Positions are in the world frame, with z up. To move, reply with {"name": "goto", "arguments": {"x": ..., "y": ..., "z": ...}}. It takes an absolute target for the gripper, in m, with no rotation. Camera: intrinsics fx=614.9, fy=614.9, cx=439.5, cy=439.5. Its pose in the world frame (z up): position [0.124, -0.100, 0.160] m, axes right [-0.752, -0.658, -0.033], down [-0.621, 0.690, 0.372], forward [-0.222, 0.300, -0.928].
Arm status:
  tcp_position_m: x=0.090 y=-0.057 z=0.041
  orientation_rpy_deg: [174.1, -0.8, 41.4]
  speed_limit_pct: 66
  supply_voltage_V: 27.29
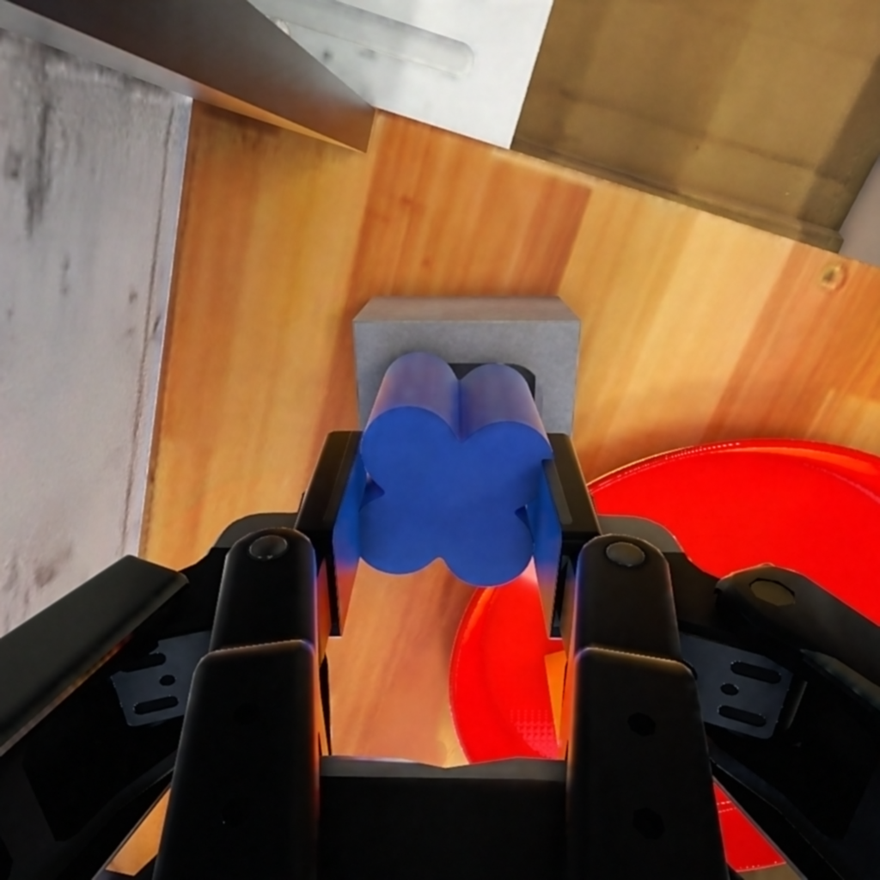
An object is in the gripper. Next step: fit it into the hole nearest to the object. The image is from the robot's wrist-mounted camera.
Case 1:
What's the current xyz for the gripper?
x=0.090 y=-0.057 z=0.041
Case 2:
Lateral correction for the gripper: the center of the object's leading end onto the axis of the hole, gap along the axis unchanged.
{"name": "goto", "arguments": {"x": 0.084, "y": -0.058, "z": 0.041}}
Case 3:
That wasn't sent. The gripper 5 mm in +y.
{"name": "goto", "arguments": {"x": 0.090, "y": -0.052, "z": 0.041}}
